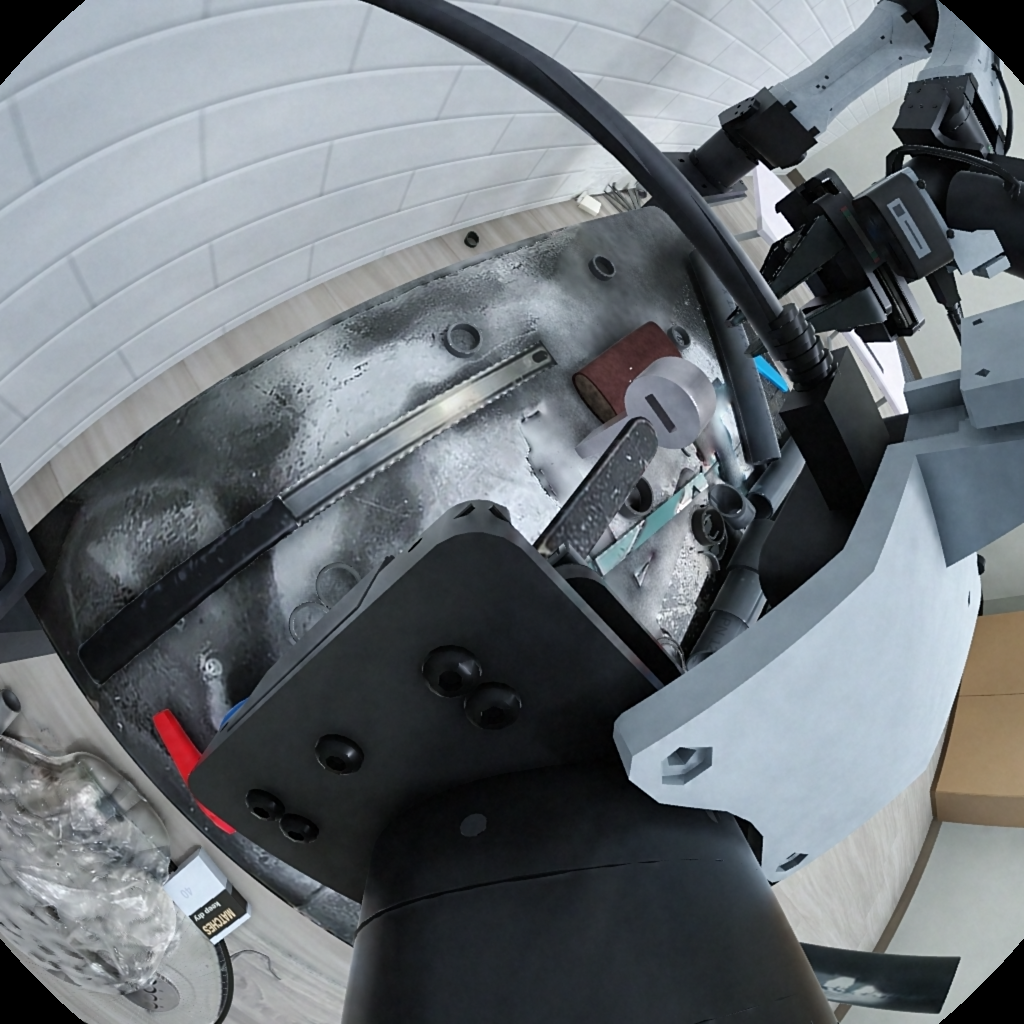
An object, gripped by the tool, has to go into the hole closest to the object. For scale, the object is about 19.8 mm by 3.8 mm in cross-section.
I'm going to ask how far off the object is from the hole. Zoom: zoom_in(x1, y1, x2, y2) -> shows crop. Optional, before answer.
zoom_in(520, 350, 720, 550)
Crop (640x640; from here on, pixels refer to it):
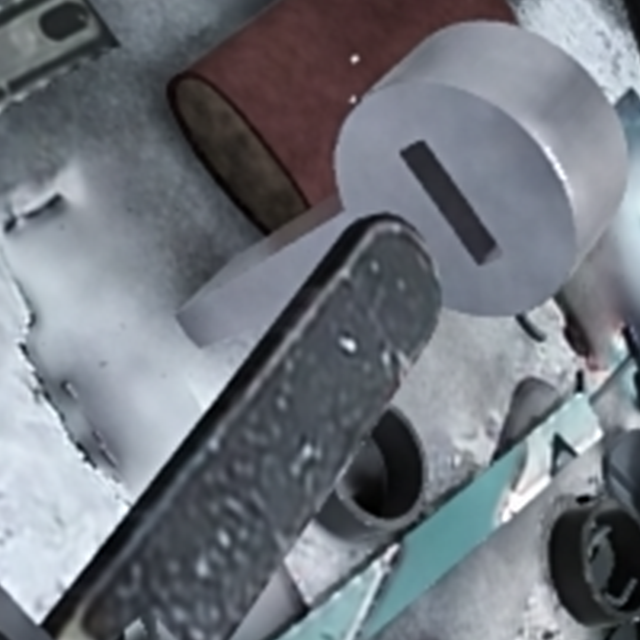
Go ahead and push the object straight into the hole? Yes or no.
No. Swing the object's back end 5° left, pivoting on its leading end. Turn it 10° counterclockwise, as seen from its back end. Move the object 4.1 mm away from the camera. Then slide it straight in.
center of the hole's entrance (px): x=451, y=203
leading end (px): x=417, y=243
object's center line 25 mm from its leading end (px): x=341, y=351
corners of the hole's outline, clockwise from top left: x=397, y=152, x=422, y=138, x=505, y=255, x=478, y=267
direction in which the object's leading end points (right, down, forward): [0.58, -0.68, 0.46]
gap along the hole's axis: 16.0 mm
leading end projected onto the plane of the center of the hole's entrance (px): x=466, y=189
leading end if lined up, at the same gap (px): x=402, y=258
